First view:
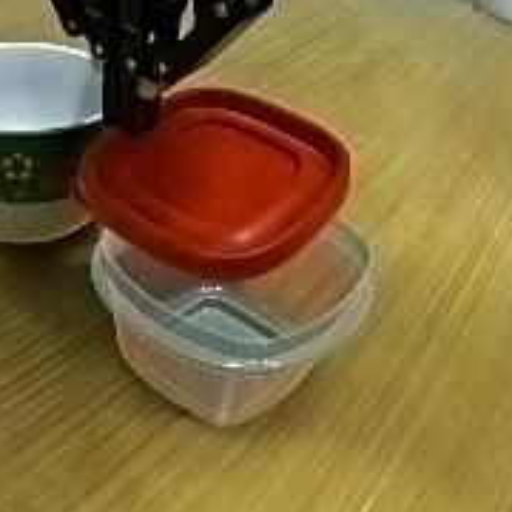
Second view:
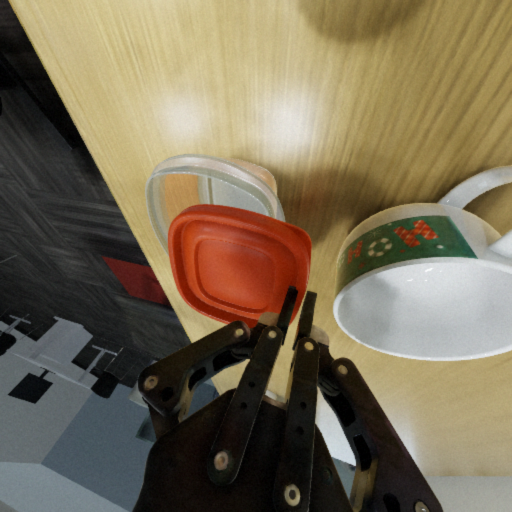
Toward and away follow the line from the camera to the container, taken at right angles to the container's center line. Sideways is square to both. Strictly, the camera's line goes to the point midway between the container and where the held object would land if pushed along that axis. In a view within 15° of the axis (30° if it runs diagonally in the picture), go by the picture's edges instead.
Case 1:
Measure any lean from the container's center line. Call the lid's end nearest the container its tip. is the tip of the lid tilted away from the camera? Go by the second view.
yes

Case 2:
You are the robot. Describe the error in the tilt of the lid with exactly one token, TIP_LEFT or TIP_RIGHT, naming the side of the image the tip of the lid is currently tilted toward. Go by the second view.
TIP_RIGHT

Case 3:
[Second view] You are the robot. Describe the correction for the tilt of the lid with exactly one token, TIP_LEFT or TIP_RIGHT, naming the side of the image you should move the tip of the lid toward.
TIP_LEFT

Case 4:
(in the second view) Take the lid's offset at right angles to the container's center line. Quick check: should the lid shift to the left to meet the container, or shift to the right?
It should shift to the left.
